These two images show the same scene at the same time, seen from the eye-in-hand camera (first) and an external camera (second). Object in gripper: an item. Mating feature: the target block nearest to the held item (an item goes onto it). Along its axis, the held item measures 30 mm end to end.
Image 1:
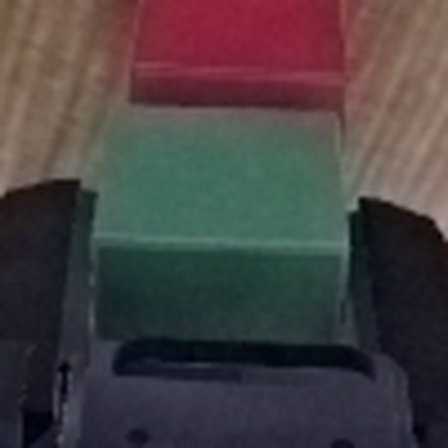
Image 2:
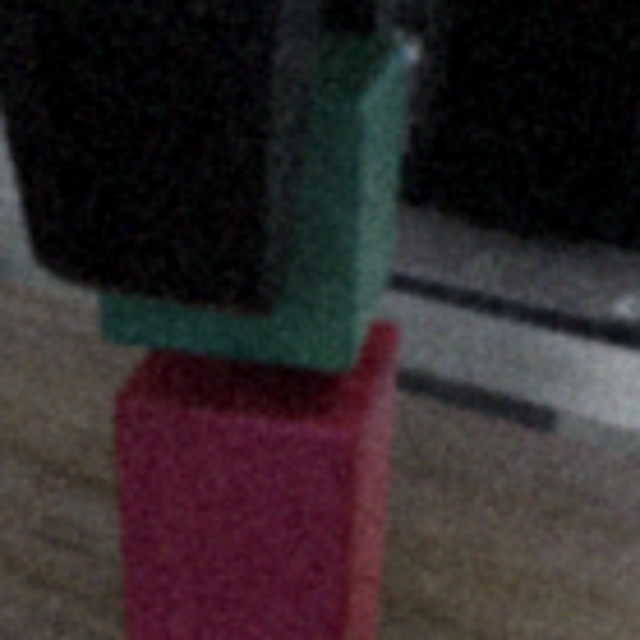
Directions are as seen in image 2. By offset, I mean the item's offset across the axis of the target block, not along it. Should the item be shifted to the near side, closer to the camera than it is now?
Yes

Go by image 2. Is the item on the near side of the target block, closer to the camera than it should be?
No

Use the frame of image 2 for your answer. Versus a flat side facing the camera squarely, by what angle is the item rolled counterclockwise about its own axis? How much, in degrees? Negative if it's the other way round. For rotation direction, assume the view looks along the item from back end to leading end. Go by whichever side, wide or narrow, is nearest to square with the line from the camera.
-14.3

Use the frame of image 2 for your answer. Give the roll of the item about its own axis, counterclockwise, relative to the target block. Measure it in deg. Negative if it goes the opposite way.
0.6

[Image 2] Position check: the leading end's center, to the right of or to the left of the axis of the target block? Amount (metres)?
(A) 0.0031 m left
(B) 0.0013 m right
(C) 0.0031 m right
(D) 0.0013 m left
D
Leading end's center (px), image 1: (219, 198)
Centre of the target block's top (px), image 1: (234, 164)
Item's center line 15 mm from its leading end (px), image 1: (217, 266)
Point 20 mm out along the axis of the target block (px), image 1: (232, 252)
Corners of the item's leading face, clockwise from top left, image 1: (108, 100), (337, 107), (321, 287), (108, 281)
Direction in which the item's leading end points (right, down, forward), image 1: [0.07, -0.37, 0.92]
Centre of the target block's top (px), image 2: (264, 355)
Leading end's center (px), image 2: (255, 304)
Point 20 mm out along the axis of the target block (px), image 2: (267, 199)
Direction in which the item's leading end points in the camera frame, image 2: [-0.01, 0.87, 0.50]
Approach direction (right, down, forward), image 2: [-0.01, 0.87, 0.49]
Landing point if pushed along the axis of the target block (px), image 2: (254, 346)
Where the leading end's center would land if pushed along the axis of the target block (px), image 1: (220, 174)

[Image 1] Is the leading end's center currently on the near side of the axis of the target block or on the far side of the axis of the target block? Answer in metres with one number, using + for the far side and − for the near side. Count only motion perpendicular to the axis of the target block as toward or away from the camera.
0.0017

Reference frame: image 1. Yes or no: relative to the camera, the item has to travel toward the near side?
Yes
